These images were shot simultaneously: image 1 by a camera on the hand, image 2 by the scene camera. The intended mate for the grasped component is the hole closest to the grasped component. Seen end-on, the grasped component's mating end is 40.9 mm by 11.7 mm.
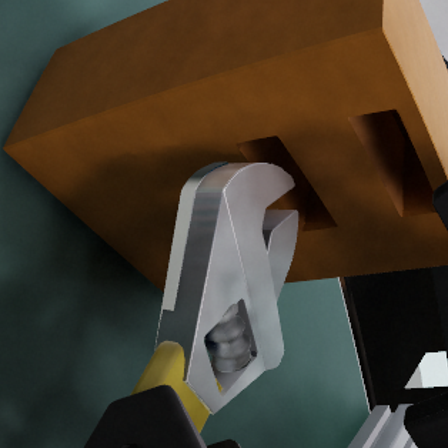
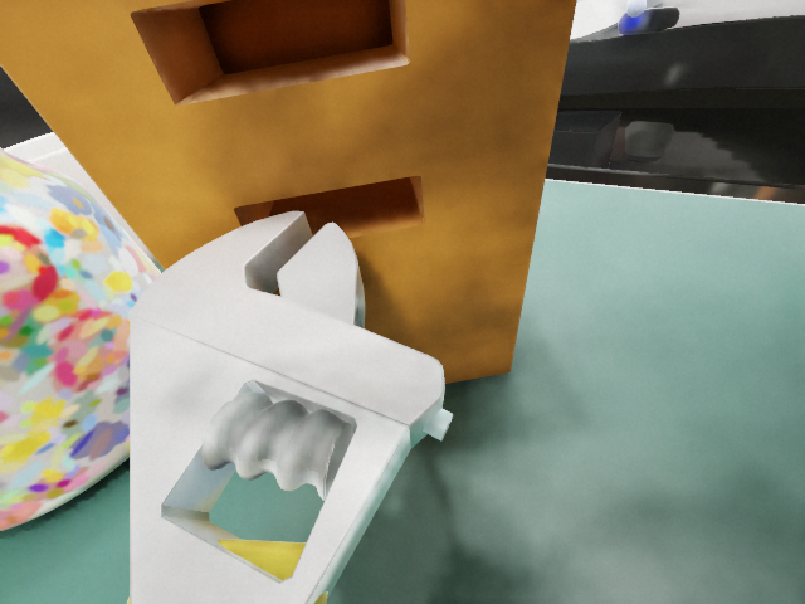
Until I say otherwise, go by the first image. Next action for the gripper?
Tilt the grasped component's rear end 13° right and 3° away from the camera, pivoting on its leading end. Roll it 4° counterclockwise, as seen from its rear end. Shift the grasped component 0.0042 m right and 0.0067 m away from the camera. Then slide it straight in.
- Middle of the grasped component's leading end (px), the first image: (276, 176)
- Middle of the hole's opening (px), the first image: (290, 187)
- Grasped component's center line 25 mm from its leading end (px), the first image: (239, 245)
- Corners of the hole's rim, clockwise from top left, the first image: (235, 143), (276, 134), (338, 226), (301, 232)
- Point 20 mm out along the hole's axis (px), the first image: (279, 247)
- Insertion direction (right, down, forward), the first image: [0.23, -0.83, 0.50]
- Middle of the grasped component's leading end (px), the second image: (297, 227)
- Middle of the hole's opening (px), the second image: (333, 217)
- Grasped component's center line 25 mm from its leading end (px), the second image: (266, 322)
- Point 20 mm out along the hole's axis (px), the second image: (329, 270)
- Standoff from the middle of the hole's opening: 0.0023 m
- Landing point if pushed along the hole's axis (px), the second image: (299, 222)
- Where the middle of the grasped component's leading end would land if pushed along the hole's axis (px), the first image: (278, 169)
